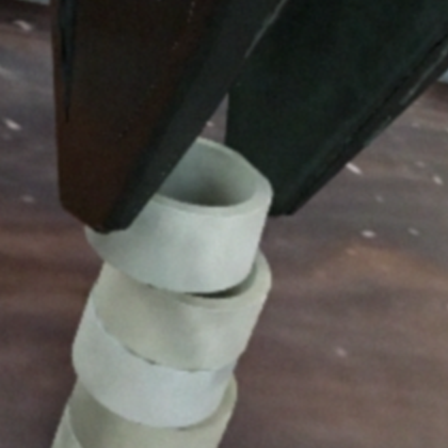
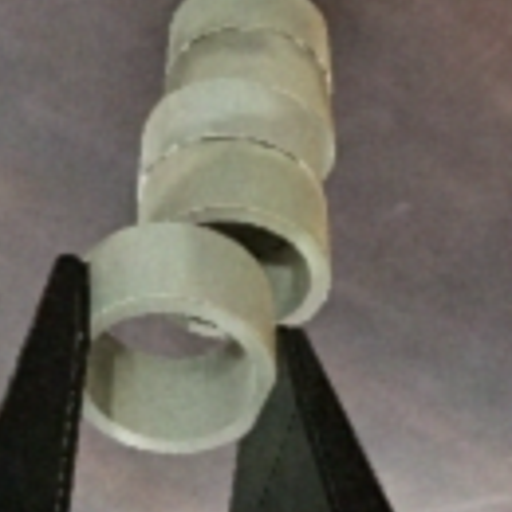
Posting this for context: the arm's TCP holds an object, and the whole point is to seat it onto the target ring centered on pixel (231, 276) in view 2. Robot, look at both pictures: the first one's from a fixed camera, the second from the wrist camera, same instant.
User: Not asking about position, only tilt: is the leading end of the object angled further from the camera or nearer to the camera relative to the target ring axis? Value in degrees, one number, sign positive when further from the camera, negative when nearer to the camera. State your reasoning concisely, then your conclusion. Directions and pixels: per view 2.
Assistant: If it were straight, the object would be seen about 51° from end-on
It's seen about 45° from end-on
Its back end leans 51 - 45 = 6° nearer to the camera, so its leading end points further from the camera
Answer: +6
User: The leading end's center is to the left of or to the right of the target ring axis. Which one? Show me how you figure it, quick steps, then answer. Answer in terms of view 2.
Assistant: Leading end at x=171, y=298, target ring at x=231, y=276
Gap along the axis ≈ 3.4 mm
Pushed straight on, it lands at x=173, y=272
Its miss has a component of 58.5 px to the left
Scale that way ≈ 9.3 px/mm
Offset = 58.5 / 9.3 = 6.3 mm
Answer: Left
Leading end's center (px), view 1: x=168, y=244
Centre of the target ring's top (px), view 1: x=194, y=253
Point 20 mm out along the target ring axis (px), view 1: x=242, y=122
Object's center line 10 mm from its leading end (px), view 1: x=187, y=172
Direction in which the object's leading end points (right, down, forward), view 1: [-0.24, 0.93, 0.28]
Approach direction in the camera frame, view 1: [-0.30, 0.89, 0.35]
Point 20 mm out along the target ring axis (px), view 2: x=229, y=450
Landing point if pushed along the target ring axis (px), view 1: x=160, y=265
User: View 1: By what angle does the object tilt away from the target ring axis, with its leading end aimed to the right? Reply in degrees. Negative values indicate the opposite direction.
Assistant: +4
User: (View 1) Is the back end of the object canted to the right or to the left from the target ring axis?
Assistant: Left
